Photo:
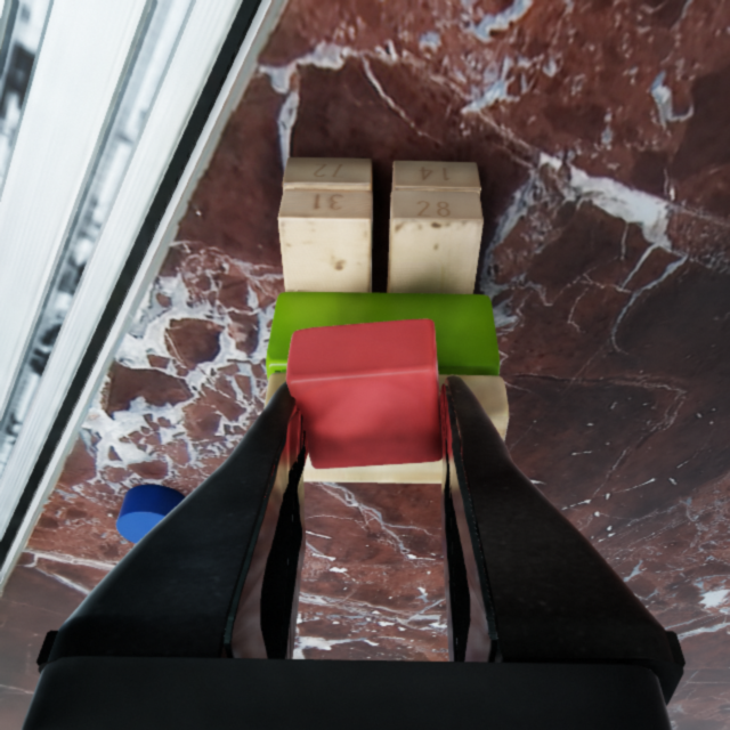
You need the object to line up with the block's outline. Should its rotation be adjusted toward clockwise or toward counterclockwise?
It should be adjusted toward clockwise.
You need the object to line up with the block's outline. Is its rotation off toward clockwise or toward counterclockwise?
It's off toward counterclockwise.
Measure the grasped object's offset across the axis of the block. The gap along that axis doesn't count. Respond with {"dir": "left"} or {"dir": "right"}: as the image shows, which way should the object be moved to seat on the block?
{"dir": "right"}
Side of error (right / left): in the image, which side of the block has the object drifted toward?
Left
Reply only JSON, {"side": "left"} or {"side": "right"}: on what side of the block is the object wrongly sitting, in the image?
{"side": "left"}
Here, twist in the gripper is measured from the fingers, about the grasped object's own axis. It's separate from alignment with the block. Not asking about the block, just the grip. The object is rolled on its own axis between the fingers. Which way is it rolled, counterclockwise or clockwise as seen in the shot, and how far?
Counterclockwise, 7°
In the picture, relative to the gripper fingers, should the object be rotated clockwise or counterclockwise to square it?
It should be rotated clockwise.
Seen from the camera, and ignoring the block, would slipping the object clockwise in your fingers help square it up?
Yes
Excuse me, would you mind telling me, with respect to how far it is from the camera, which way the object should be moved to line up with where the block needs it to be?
Farther from the camera
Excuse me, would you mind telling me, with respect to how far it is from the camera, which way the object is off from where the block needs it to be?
Too near the camera
